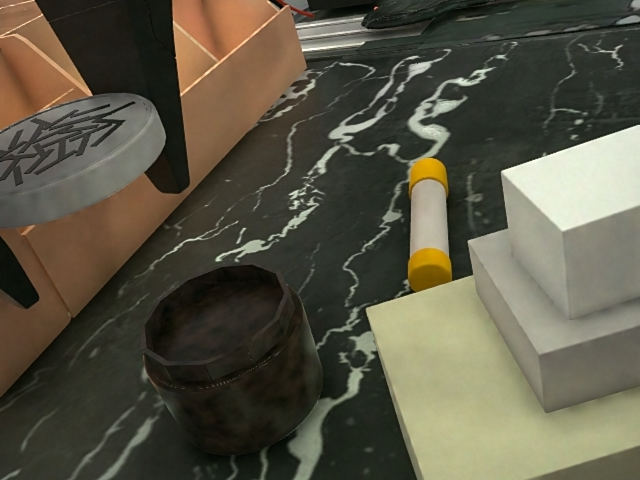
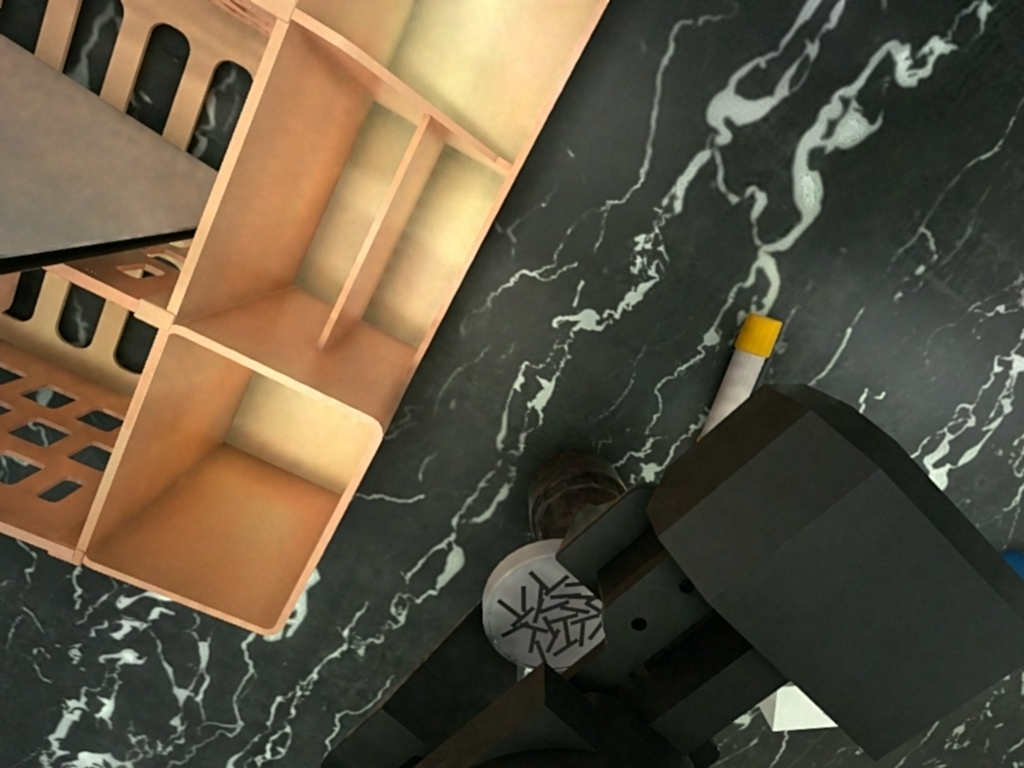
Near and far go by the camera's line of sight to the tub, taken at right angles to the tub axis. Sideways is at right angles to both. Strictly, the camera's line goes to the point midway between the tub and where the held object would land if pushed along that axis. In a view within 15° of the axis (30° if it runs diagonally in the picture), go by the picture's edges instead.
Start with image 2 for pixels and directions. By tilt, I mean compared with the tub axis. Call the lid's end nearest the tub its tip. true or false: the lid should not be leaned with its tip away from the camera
false
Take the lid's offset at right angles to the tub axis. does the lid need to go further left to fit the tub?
no
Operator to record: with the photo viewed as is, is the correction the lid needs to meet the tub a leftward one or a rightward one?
Rightward
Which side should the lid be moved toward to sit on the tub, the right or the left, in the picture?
right
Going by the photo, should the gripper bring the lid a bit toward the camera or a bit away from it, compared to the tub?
A bit away from the camera, 7.8 mm.
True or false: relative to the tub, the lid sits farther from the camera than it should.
False
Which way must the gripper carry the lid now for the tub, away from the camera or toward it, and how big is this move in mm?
Away from the camera, 7.8 mm.
